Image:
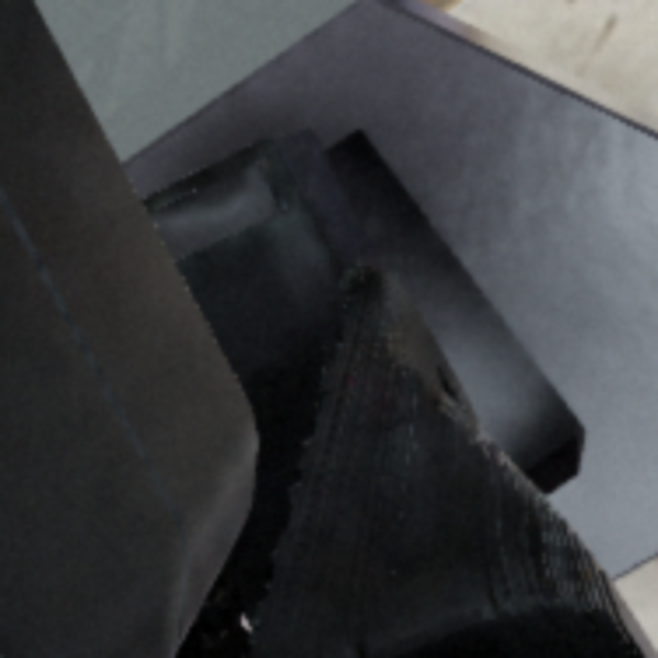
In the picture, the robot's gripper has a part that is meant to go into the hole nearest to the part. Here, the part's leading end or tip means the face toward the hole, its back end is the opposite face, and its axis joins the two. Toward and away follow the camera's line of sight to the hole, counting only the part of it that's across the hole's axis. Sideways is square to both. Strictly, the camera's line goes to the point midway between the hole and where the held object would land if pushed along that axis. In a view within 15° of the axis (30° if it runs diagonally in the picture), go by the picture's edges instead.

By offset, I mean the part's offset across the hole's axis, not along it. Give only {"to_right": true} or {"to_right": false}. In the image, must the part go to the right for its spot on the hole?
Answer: {"to_right": true}

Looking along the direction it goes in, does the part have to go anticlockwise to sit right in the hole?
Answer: Yes

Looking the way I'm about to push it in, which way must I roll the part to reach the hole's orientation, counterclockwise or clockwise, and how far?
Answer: Counterclockwise, 8°.

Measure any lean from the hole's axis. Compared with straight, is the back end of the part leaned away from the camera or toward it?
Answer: Toward the camera

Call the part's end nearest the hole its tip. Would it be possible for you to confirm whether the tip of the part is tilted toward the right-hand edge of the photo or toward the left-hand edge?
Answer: It is tilted toward the right-hand edge.

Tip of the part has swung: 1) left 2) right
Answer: 2

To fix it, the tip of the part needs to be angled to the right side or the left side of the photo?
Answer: It needs to be angled to the left side.
